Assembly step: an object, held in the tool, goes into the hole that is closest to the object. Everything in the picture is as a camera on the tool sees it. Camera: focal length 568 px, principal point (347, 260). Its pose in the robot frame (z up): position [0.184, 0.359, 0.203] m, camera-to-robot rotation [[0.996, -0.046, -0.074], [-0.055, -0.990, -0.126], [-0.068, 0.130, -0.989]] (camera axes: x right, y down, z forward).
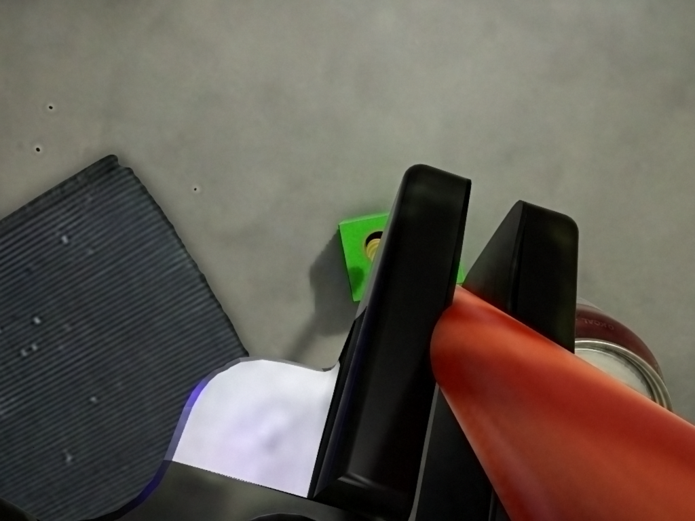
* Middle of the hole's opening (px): (379, 246)
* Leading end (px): (377, 249)
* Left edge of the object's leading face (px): (366, 249)
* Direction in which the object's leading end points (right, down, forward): [0.00, -0.07, 1.00]
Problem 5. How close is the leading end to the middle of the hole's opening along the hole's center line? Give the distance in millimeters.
Unclear when looking along the axis: roughly 0 to 26 mm. A side view would settle it.
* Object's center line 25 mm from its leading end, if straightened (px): (376, 256)
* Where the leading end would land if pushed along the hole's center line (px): (378, 243)
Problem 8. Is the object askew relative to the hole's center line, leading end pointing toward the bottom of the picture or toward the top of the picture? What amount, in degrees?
Down, 3 deg
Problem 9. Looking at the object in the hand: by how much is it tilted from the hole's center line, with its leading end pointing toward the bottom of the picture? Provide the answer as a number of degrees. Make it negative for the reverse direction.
3
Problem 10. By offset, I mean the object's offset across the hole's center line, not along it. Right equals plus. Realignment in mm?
1 mm
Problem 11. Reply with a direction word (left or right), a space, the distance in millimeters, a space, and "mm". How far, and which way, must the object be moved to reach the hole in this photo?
right 1 mm
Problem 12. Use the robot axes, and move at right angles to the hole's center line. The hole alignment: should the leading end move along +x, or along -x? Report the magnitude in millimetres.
+x, 1 mm
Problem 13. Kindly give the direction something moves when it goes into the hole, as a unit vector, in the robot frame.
[0.00, 0.00, -1.00]
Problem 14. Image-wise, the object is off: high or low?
High
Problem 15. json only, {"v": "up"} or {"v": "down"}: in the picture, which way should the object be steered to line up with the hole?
{"v": "down"}
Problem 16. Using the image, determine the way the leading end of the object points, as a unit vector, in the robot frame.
[-0.07, -0.06, -1.00]
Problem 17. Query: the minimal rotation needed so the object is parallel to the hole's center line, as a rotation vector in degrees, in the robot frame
[3, -4, 0]
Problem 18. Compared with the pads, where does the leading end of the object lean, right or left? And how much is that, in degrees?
Left, 1 deg
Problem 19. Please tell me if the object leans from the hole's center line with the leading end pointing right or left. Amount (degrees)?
Left, 4 deg
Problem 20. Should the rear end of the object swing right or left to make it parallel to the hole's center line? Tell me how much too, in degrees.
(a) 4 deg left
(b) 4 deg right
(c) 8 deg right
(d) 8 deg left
a
